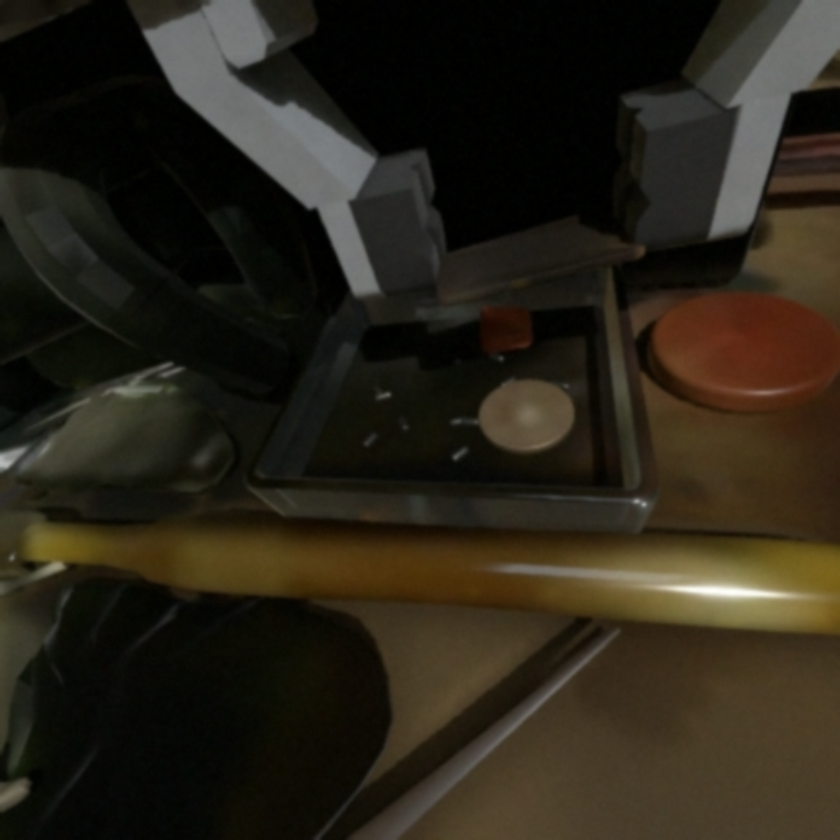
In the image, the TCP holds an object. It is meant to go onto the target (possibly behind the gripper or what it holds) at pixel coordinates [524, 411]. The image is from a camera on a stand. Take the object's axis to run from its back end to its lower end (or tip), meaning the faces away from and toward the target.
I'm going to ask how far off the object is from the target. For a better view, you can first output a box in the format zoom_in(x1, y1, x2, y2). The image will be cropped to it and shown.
zoom_in(390, 230, 730, 570)
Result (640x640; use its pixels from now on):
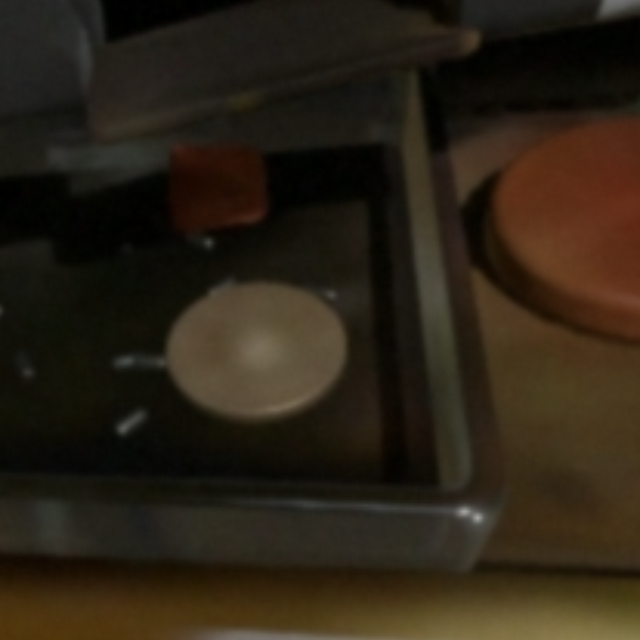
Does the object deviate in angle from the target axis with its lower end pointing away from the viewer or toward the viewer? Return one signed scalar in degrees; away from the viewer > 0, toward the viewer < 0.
-2
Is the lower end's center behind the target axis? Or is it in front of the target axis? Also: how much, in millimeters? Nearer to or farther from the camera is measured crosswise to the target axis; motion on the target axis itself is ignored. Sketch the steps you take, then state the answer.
Lower end at [256, 64], target at [252, 342]
Gap along the axis ≈ 32.0 mm
Pushed straight on, it lands at [277, 318]
Its miss has a component of 21.9 px away from the viewer
Scale that way ≈ 6.43 px/mm
Offset = 21.9 / 6.43 = 3.4 mm
Answer: 3.4 mm behind
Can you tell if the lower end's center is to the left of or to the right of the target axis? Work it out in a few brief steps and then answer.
Lower end at [256, 64], target at [252, 342]
Gap along the axis ≈ 32.0 mm
Pushed straight on, it lands at [277, 318]
Its miss has a component of 26.8 px to the right
Scale that way ≈ 9.06 px/mm
Offset = 26.8 / 9.06 = 3.0 mm
Answer: Right
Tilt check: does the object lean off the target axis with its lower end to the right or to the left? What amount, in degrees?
0°
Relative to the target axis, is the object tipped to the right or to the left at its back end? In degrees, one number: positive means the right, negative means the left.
0
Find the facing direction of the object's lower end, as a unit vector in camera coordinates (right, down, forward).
[0.25, 0.67, 0.69]
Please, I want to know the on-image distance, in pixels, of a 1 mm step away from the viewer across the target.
6.6
